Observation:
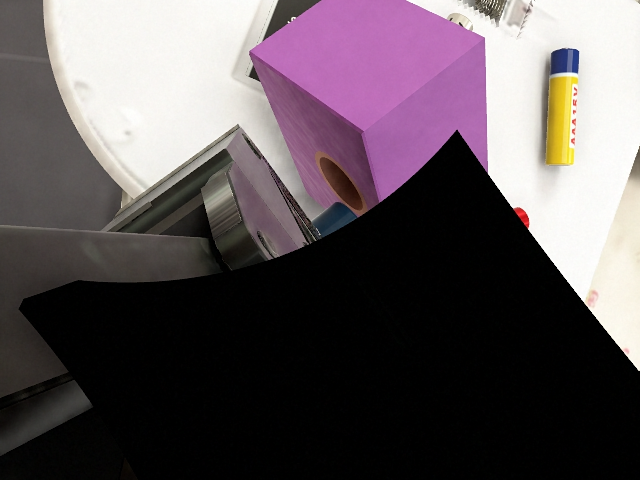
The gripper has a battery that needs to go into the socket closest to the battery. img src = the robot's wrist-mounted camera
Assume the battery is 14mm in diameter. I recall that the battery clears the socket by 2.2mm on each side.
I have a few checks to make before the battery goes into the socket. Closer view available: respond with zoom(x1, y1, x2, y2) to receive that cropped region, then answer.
zoom(280, 140, 450, 310)
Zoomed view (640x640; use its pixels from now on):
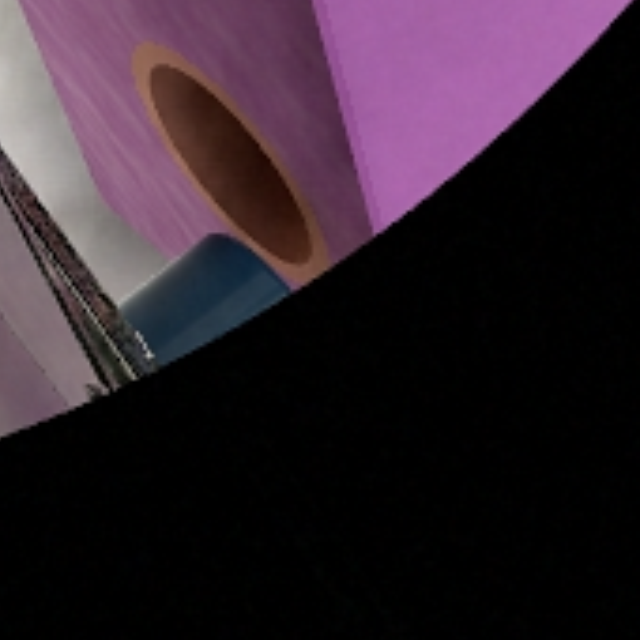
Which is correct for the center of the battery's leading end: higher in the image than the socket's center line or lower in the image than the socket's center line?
Lower
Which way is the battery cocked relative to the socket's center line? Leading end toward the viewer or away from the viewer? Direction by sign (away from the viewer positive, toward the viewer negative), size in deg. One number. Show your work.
If it were straight, the battery would be seen about 75° from end-on
It's seen about 75° from end-on
Its rear end leans 75 - 75 = 0°
Final answer: 0
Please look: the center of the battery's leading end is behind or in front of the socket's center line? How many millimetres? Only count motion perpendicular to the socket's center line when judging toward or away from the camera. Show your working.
Leading end at (275, 306), socket at (228, 166)
Gap along the axis ≈ 5.9 mm
Pushed straight in, it lands at (338, 255)
Its miss has a component of 30.0 px toward the viewer
Scale that way ≈ 4.01 px/mm
Offset = 30.0 / 4.01 = 7.5 mm
Final answer: In front, 7.5 mm
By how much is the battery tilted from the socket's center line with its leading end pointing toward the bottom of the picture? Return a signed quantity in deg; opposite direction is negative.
1
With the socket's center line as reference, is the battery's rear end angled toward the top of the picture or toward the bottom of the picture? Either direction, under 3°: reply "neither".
neither
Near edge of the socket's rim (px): (255, 140)
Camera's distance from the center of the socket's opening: 16.5 cm
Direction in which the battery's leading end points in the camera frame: [0.77, -0.60, 0.20]
